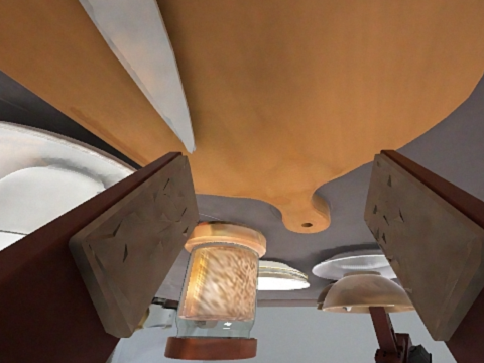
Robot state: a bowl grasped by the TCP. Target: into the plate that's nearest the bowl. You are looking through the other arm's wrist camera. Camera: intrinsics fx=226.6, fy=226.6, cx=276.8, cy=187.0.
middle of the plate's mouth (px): (366, 270)
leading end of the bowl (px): (361, 275)
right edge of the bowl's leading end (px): (381, 274)
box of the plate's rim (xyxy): [313, 256, 426, 280]
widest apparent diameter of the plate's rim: 112 px
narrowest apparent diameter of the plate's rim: 24 px
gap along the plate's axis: 8.5 mm
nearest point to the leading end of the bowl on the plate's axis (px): (367, 276)
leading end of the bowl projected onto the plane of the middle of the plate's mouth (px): (360, 269)
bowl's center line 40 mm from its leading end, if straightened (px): (366, 303)
